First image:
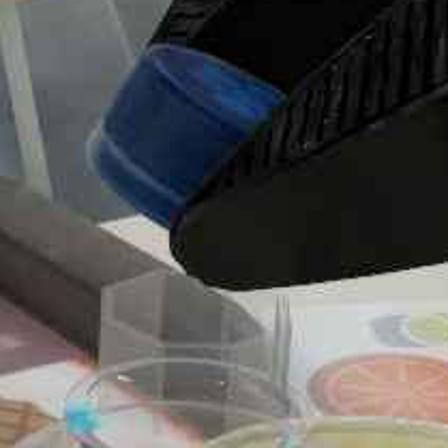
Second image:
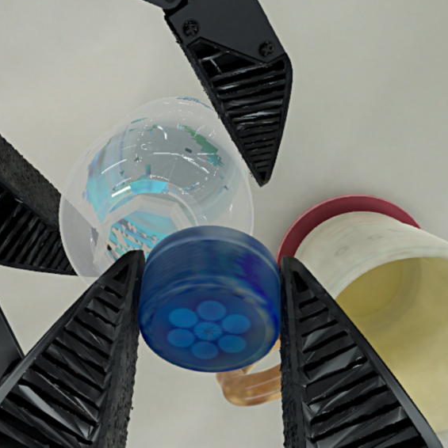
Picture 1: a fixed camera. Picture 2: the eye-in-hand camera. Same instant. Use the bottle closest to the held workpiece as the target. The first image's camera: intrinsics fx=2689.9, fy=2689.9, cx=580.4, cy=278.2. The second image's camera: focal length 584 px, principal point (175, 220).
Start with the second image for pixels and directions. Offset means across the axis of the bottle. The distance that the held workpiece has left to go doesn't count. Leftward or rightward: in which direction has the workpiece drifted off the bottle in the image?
Rightward
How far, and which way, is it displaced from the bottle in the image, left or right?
16.5 mm right
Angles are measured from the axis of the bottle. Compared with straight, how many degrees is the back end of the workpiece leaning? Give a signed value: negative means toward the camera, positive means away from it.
+25°
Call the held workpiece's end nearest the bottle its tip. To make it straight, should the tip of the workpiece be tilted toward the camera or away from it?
The tip should be tilted 25° away from the camera.
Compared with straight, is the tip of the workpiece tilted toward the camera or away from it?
The tip is tilted 25° toward the camera.
